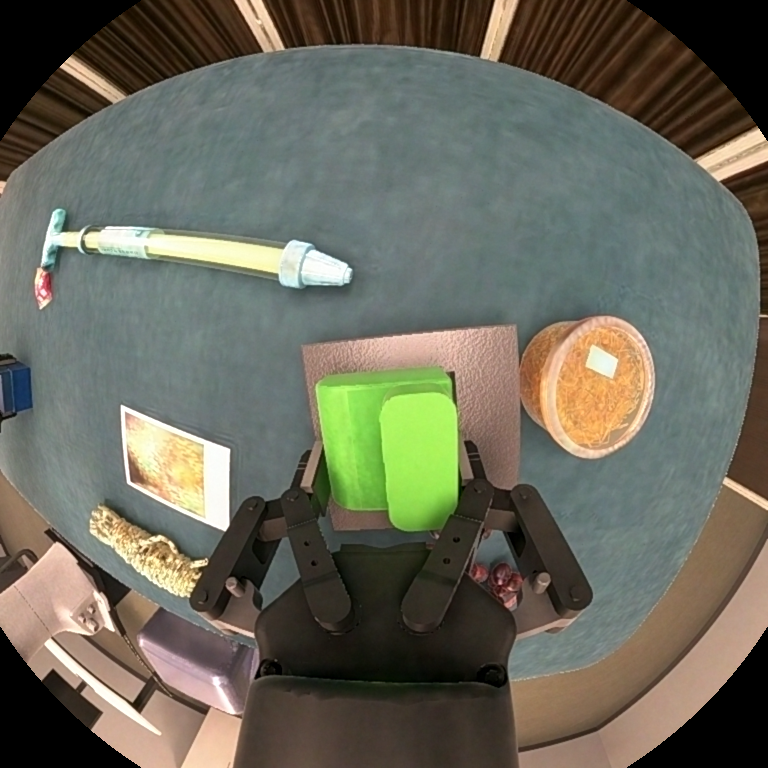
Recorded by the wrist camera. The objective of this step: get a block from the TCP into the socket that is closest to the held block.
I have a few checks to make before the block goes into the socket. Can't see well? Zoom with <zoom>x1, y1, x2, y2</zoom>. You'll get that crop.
<zoom>300, 230, 550, 480</zoom>
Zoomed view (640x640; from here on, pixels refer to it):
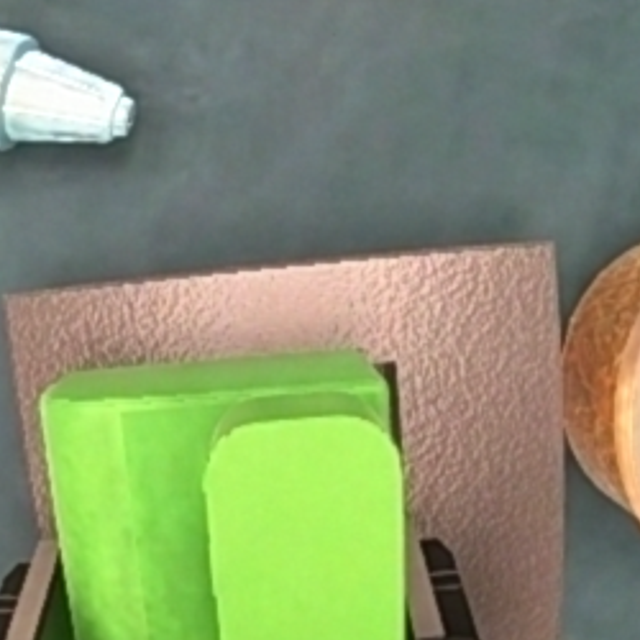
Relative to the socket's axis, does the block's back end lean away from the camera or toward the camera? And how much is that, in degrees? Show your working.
Leading end at (226, 501)
50 mm back along its center line: (210, 601)
If it were straight, that would be at (210, 592)
The difference has a component of 8.8 px away from the camera
At about 5.69 px/mm, that's 8.8 / 5.69 = 1.5 mm
Its back end leans asin(1.5 / 50) = 2° that way, so its leading end points toward the camera
Answer: away, 2°
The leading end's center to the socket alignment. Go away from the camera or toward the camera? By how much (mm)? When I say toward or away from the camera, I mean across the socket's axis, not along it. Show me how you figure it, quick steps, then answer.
Leading end at (226, 501), socket at (263, 516)
Gap along the axis ≈ 5.1 mm
Pushed straight in, it lands at (227, 494)
Its miss has a component of 18.9 px toward the camera
Scale that way ≈ 4.23 px/mm
Offset = 18.9 / 4.23 = 4.5 mm
Answer: away, 4.5 mm
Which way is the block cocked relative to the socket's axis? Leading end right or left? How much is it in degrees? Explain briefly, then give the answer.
Leading end at (226, 501)
50 mm back along its center line: (210, 601)
If it were straight, that would be at (210, 592)
The difference has a component of 0.1 px right
At about 6.29 px/mm, that's 0.1 / 6.29 = 0.0 mm
Its back end leans asin(0.0 / 50) = 0° that way
Answer: 0°
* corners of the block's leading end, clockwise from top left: (68, 370), (362, 347), (373, 618), (104, 633)
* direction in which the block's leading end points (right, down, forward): [0.06, -0.19, 0.98]
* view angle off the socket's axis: 18°
